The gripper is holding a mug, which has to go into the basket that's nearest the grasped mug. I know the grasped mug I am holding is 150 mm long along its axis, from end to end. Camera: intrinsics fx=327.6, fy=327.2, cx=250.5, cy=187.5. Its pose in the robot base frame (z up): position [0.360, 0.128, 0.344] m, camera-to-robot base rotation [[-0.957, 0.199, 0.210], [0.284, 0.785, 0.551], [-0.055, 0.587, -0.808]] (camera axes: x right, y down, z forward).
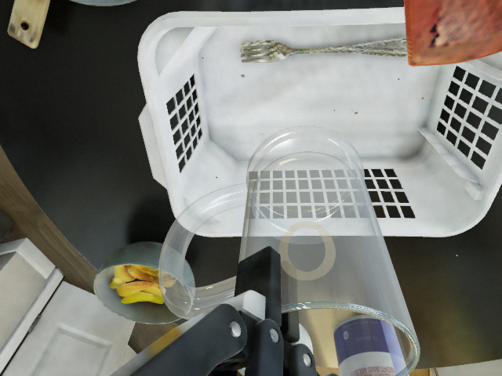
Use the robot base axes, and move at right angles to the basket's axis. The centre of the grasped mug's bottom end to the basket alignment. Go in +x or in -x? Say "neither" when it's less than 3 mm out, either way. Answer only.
-x

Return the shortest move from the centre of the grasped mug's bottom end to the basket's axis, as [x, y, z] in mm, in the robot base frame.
[-27.6, -18.3, 0.0]

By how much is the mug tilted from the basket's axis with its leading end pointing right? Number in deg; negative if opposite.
1.3

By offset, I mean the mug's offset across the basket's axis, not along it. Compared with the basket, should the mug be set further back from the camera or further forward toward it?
Further forward

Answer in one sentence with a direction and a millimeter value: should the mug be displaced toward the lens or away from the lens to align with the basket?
It should be displaced 18.2 mm toward the lens.

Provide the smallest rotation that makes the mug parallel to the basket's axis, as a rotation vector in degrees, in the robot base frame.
[1, -1, 0]

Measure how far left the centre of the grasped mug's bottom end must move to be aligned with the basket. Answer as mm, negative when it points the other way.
-27.7

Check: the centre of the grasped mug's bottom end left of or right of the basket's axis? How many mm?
Left, 27.7 mm

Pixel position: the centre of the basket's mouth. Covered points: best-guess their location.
[333, 147]

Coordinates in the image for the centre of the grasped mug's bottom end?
[303, 175]

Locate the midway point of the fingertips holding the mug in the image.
[266, 265]

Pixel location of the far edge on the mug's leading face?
[313, 216]

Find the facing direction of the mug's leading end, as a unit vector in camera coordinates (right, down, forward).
[0.07, -0.60, 0.80]

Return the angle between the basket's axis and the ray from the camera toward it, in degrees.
30.6°

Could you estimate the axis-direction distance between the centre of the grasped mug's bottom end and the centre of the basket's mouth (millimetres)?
2.5 mm

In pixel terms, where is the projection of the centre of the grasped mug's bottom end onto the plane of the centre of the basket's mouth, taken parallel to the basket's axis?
[303, 173]

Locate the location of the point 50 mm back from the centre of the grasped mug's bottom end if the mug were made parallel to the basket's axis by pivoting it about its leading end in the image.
[308, 215]

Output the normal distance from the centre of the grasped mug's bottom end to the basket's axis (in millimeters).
33.1 mm
